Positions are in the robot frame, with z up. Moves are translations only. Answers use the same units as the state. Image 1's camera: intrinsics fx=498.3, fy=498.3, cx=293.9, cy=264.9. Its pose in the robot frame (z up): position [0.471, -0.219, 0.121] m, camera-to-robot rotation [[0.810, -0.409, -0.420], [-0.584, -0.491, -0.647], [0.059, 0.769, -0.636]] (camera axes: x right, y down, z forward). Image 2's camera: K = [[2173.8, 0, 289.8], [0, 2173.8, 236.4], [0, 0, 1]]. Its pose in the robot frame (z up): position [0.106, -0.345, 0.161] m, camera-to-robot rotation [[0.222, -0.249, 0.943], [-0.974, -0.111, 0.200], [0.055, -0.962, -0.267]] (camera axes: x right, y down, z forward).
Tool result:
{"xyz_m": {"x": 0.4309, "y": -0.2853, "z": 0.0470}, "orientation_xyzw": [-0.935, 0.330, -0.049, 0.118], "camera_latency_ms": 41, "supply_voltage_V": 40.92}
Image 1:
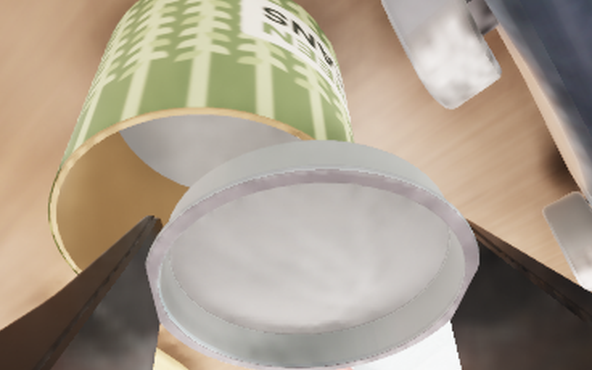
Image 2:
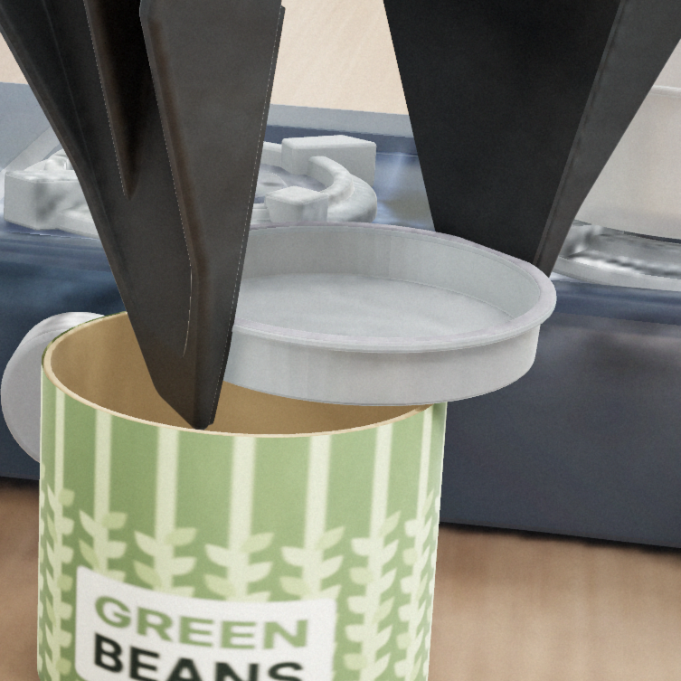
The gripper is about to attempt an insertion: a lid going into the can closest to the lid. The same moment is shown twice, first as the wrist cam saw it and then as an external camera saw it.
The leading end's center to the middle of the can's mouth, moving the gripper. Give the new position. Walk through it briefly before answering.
Now at {"x": 0.4309, "y": -0.2853, "z": 0.0470}
Move by {"x": -0.0136, "y": 0.0139, "z": -0.0013}
x: 0.4309 - 0.0136 = 0.4173
y: -0.2853 + 0.0139 = -0.2714
z: 0.0470 - 0.0013 = 0.0457
Final answer: {"x": 0.4173, "y": -0.2714, "z": 0.0457}
